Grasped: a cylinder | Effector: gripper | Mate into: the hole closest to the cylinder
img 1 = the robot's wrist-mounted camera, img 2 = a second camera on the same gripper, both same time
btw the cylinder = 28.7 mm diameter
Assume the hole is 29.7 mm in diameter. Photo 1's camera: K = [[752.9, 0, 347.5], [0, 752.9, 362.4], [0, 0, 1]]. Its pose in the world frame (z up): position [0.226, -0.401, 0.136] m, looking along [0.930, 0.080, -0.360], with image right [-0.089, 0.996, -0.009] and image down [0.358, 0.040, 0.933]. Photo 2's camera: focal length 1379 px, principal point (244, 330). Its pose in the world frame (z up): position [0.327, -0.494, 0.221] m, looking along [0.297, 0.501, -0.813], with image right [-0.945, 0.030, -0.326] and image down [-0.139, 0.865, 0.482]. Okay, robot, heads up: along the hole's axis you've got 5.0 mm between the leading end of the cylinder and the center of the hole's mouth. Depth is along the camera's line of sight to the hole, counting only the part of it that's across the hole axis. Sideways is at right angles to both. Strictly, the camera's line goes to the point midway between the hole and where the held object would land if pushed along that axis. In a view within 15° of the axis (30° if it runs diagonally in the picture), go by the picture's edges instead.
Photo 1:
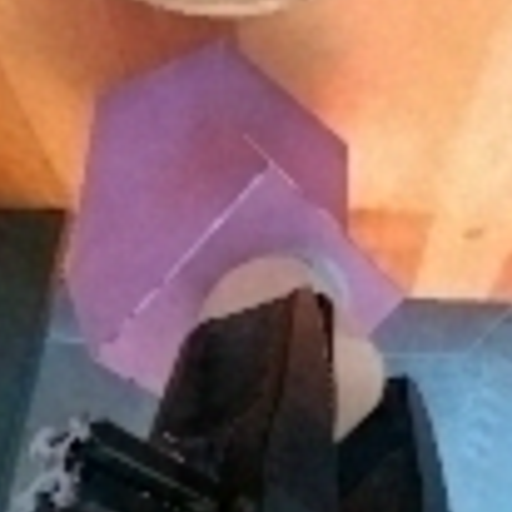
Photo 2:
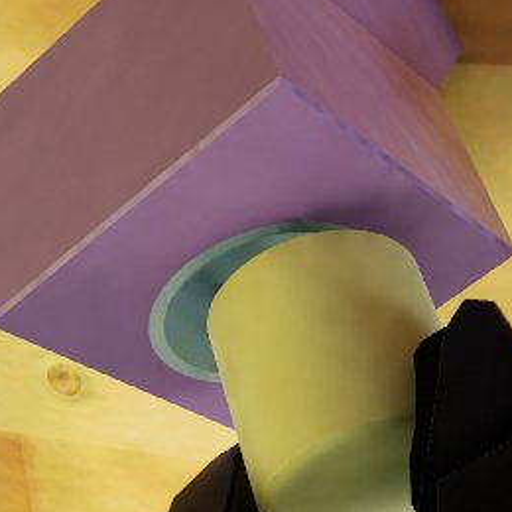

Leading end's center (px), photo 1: (266, 316)
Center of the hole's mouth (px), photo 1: (281, 317)
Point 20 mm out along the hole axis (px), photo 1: (316, 366)
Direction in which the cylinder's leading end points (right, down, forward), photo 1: [-0.41, -0.56, 0.72]
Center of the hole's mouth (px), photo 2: (270, 307)
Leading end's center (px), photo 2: (314, 305)
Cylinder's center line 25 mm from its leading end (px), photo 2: (368, 462)
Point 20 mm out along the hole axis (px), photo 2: (312, 427)
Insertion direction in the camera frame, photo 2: [-0.25, -0.77, 0.58]
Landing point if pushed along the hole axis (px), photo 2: (303, 276)
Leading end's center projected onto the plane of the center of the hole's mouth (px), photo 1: (258, 305)

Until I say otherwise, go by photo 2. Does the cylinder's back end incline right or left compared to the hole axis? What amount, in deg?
Left, 1°

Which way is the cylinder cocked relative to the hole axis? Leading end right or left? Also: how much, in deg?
Right, 1°

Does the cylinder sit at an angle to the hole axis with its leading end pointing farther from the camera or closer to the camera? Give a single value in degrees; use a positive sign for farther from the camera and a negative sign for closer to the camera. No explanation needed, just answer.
1

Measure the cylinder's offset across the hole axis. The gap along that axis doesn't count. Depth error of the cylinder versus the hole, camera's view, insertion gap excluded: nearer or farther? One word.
nearer

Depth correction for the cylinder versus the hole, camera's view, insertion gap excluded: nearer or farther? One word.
farther

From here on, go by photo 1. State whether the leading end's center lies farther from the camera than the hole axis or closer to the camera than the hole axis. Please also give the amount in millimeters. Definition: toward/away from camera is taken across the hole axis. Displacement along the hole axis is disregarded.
Closer, 6.3 mm
